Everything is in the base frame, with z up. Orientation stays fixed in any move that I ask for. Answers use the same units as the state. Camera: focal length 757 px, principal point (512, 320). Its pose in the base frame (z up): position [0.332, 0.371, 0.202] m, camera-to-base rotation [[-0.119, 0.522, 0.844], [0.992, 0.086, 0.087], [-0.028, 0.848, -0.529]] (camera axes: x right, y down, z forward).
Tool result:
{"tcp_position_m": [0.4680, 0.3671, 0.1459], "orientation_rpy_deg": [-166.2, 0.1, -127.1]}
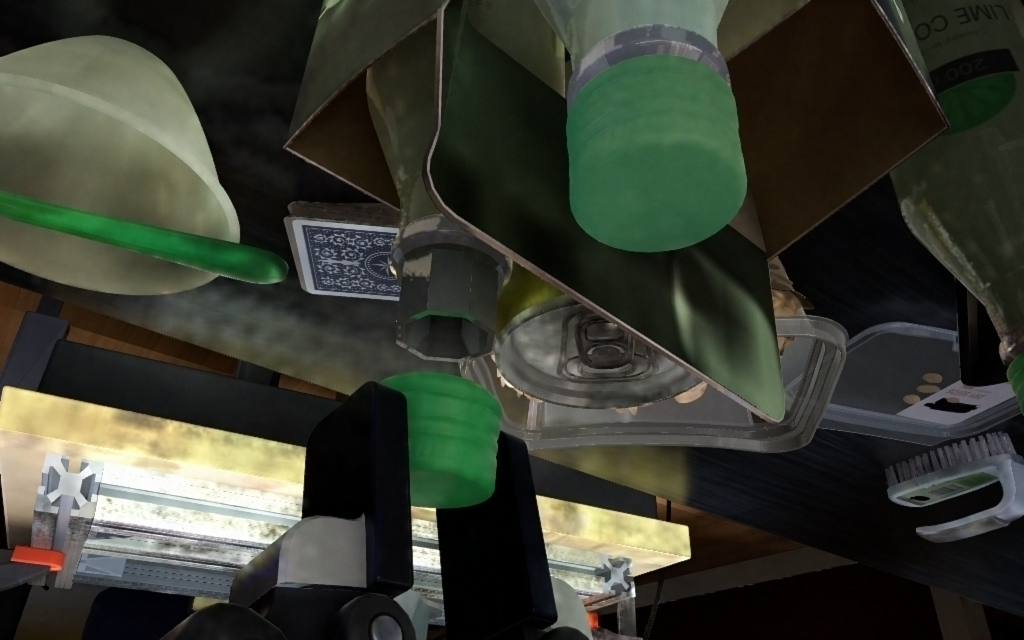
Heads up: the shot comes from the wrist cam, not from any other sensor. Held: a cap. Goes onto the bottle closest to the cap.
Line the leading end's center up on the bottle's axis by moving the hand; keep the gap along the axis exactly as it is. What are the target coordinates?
[0.4657, 0.3679, 0.1459]
